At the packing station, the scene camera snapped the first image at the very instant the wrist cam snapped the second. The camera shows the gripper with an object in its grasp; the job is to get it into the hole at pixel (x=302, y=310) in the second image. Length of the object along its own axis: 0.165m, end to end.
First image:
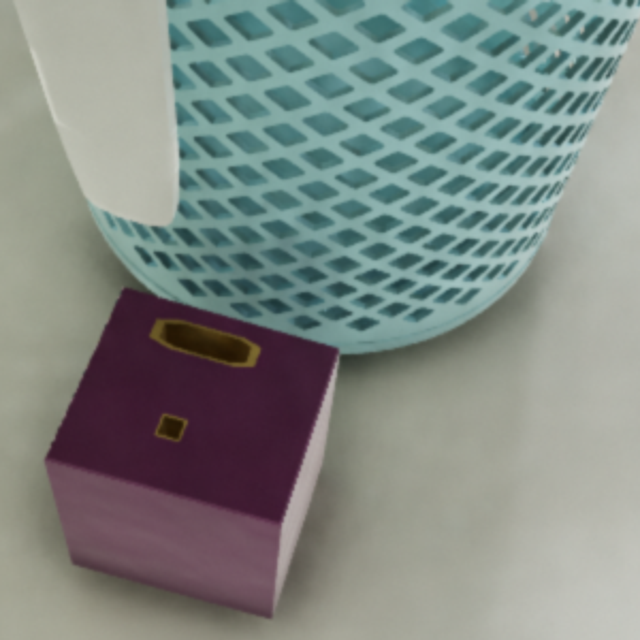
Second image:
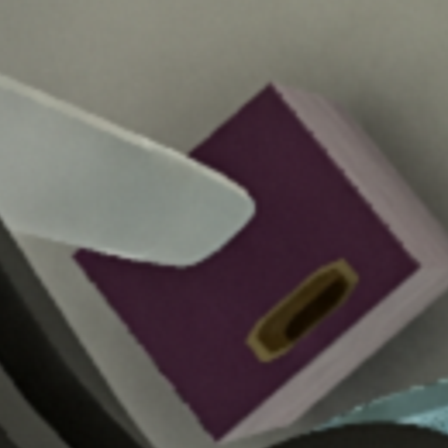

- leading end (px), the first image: (134, 213)
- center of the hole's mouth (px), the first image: (205, 342)
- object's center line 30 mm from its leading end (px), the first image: (94, 45)
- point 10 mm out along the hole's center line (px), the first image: (204, 299)
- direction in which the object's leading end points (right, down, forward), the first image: [-0.14, 0.33, 0.93]
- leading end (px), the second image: (224, 232)
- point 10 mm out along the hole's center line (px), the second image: (280, 312)
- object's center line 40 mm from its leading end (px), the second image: (38, 163)
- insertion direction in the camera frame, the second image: [0.23, 0.14, 0.96]
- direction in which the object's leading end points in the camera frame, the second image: [0.34, 0.26, 0.90]
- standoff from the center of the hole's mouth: 32.7 mm
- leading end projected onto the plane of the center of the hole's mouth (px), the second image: (303, 234)
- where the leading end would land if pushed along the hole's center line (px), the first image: (149, 371)
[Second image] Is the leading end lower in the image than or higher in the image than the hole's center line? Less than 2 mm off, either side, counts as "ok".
higher
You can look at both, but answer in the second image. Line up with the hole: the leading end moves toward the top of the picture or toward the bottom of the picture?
down
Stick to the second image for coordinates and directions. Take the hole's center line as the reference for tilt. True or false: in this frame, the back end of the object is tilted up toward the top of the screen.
True
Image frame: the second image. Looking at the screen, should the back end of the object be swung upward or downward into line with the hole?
downward
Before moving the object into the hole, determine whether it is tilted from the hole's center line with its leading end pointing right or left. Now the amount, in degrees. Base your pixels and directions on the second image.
right, 7 degrees
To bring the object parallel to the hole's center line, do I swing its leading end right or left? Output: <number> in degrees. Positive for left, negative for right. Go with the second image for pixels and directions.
+7
